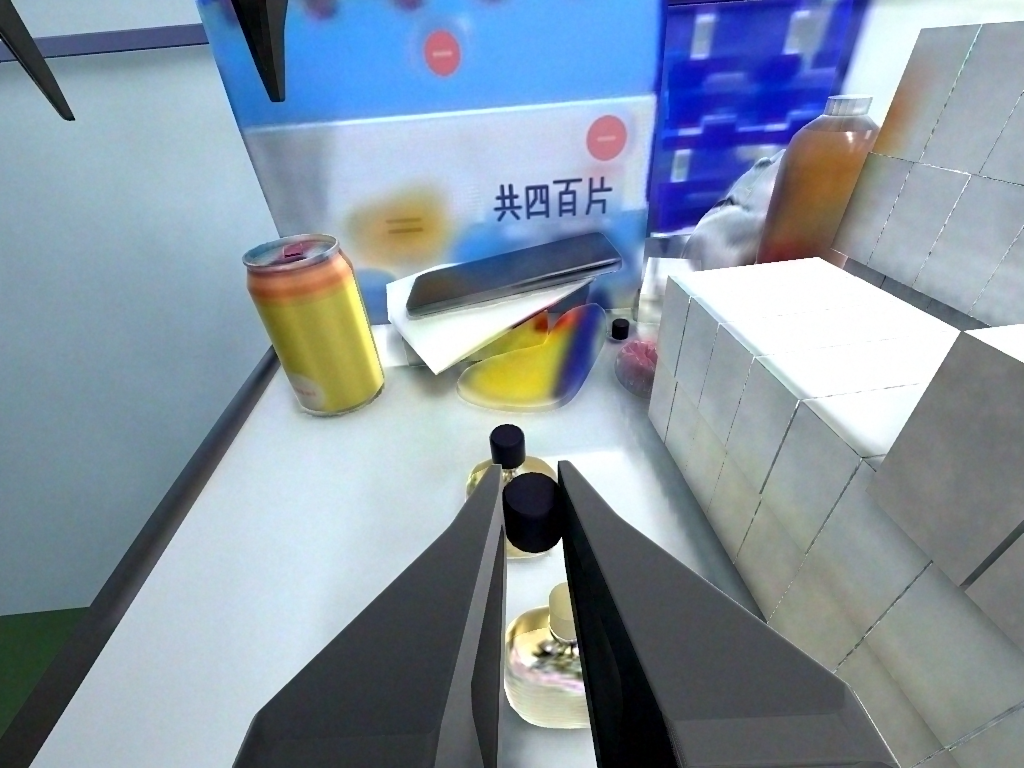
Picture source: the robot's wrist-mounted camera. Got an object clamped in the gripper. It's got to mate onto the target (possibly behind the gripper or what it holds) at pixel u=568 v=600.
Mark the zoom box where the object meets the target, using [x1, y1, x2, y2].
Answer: [460, 440, 680, 660]
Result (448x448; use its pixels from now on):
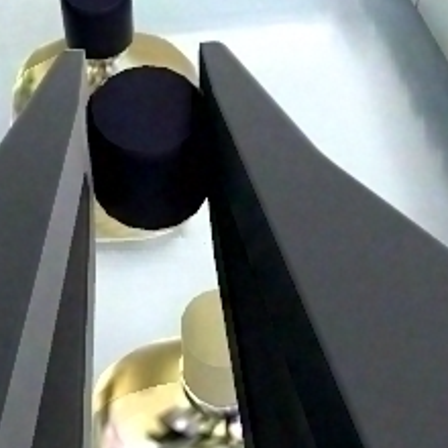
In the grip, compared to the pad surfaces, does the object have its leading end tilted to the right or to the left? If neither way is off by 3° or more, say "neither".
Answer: neither
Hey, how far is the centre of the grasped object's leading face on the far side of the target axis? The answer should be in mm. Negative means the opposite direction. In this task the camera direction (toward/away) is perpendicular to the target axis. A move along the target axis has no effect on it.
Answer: 2.3
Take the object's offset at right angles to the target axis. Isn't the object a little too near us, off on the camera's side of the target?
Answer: No
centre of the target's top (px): (220, 326)
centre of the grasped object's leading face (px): (151, 180)
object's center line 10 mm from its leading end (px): (148, 128)
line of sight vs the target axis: 28°
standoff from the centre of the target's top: 31.6 mm
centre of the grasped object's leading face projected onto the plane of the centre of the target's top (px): (160, 311)
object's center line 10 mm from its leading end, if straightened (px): (147, 129)
